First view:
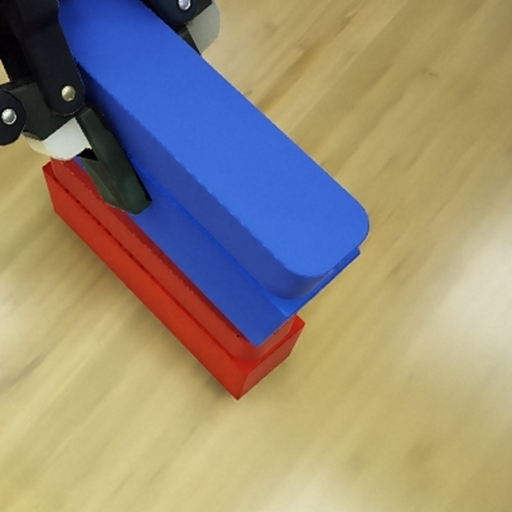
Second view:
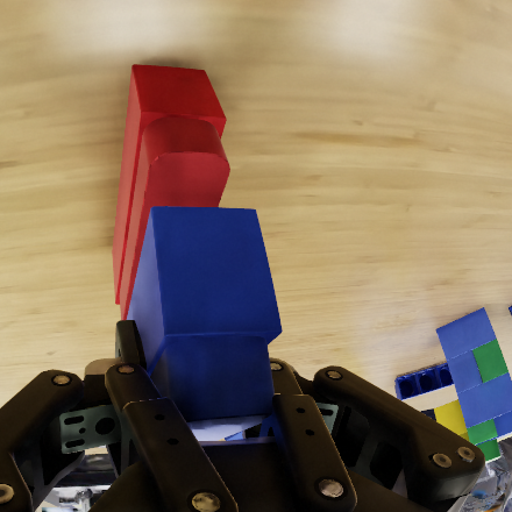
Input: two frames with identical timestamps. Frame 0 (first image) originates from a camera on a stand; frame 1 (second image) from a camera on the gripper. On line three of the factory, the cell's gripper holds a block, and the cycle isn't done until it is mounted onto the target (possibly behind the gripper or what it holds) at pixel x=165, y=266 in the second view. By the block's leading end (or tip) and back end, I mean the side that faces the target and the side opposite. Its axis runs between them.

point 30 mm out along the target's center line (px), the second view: (173, 328)
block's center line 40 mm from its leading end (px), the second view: (178, 395)
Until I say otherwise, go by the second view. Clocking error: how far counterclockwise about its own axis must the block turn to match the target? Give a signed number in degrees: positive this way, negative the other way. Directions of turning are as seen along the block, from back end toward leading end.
-1
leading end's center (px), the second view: (169, 298)
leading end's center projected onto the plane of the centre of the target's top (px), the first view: (163, 214)
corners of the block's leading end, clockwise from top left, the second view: (151, 205), (257, 208), (177, 345), (120, 347)
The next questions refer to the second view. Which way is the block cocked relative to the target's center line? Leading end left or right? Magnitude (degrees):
right, 1°
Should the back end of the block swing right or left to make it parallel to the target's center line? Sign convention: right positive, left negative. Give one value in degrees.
1
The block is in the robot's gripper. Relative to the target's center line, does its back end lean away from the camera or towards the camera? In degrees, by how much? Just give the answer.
away, 9°
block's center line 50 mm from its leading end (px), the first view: (181, 117)
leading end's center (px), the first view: (163, 192)
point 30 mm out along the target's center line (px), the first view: (163, 170)
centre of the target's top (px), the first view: (163, 214)
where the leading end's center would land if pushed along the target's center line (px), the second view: (164, 266)
